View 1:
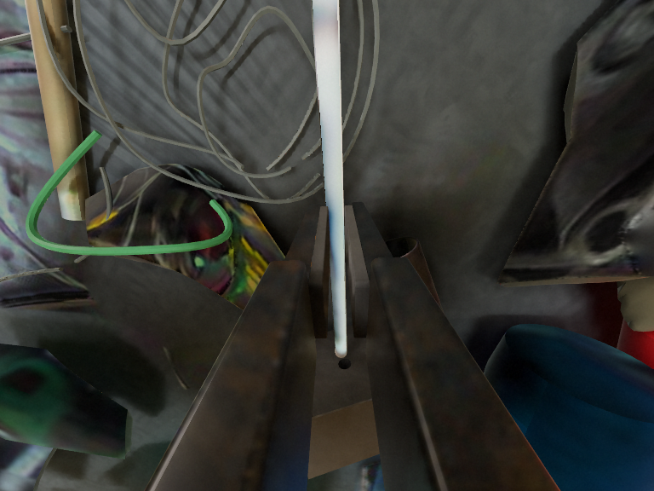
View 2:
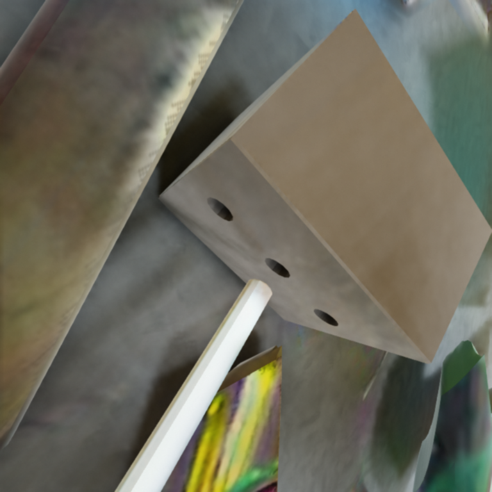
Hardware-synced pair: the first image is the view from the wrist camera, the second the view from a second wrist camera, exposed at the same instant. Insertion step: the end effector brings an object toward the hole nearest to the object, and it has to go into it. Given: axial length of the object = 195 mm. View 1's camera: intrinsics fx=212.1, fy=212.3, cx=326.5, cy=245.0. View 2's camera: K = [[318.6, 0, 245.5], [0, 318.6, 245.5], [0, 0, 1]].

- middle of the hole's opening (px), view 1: (344, 363)
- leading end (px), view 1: (341, 352)
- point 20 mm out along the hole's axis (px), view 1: (341, 339)
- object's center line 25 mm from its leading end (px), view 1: (339, 328)
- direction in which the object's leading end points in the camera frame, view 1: [0.06, 0.86, 0.50]
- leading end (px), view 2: (260, 286)
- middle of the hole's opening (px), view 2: (277, 268)
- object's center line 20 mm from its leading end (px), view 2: (225, 346)
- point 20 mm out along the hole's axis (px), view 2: (235, 325)
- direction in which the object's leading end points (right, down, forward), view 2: [0.48, -0.69, 0.54]
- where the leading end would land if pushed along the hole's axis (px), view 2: (273, 269)
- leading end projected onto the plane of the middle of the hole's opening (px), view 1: (342, 360)

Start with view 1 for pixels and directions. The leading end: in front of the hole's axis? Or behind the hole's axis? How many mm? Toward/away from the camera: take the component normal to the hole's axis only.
3 mm behind

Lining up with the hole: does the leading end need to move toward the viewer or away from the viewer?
toward

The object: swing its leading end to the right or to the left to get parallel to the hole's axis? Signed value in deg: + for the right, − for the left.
4

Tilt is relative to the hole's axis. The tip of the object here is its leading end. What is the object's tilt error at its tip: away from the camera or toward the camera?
The tip is off by 13° away from the camera.

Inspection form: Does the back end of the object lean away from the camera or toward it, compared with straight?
The back end leans 13° toward the camera.

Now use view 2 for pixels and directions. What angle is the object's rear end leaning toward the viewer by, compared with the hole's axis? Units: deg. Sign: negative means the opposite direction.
13

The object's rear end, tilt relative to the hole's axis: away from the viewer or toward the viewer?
toward
